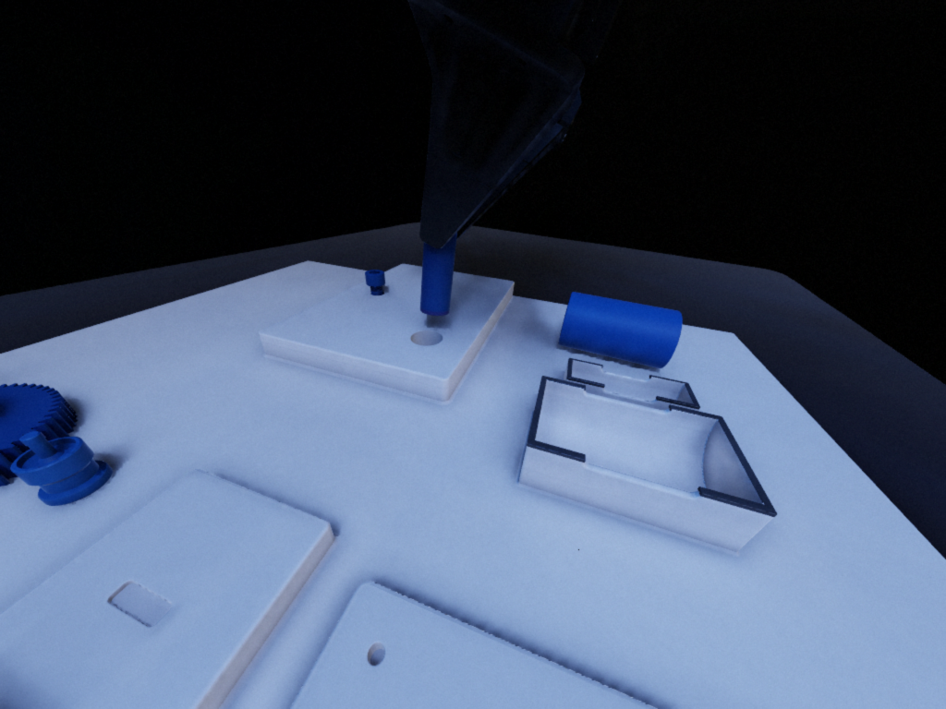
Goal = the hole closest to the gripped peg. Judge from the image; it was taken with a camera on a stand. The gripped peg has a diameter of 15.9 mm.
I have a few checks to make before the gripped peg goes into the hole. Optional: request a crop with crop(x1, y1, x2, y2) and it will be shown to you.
crop(370, 240, 500, 370)
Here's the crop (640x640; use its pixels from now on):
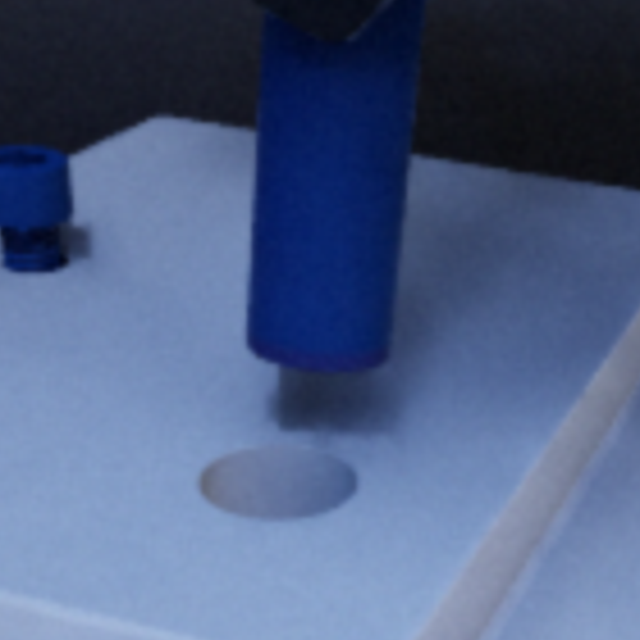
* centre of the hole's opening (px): [278, 479]
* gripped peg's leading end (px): [318, 351]
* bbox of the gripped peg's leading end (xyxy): [245, 330, 390, 374]
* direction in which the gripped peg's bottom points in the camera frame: [-0.13, 0.90, 0.41]
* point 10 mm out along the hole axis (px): [276, 396]
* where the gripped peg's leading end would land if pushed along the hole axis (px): [319, 437]
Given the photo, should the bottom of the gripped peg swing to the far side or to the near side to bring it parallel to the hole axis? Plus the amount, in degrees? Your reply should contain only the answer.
far side, 7°
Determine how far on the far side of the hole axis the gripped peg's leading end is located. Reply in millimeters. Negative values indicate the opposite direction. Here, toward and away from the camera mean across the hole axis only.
9.9
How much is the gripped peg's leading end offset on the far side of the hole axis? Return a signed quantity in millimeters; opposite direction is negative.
9.9
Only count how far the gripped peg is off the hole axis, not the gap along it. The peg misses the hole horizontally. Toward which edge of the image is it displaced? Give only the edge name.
right
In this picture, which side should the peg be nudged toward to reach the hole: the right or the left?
It should be nudged toward the left.
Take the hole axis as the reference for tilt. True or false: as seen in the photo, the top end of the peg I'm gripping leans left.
False
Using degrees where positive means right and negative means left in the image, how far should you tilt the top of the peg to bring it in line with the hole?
-5°
